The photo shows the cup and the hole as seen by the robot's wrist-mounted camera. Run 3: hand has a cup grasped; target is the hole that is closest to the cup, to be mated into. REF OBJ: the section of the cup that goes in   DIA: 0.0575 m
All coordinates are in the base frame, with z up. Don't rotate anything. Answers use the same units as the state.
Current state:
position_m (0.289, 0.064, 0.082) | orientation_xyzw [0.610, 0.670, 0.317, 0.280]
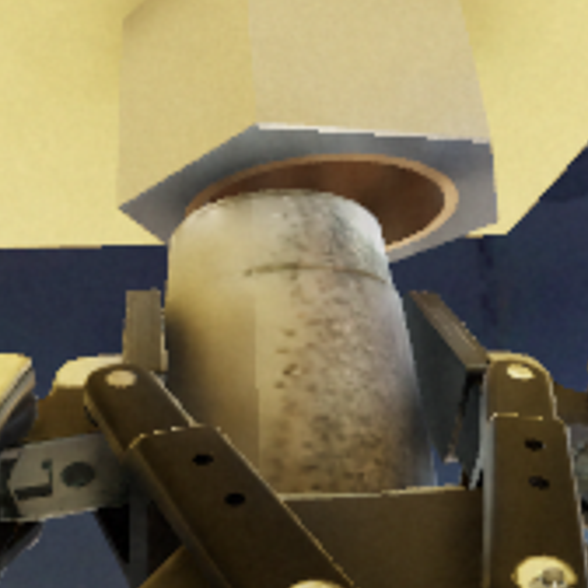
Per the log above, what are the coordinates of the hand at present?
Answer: (0.289, 0.064, 0.082)

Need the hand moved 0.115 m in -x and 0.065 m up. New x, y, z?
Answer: (0.174, 0.064, 0.147)
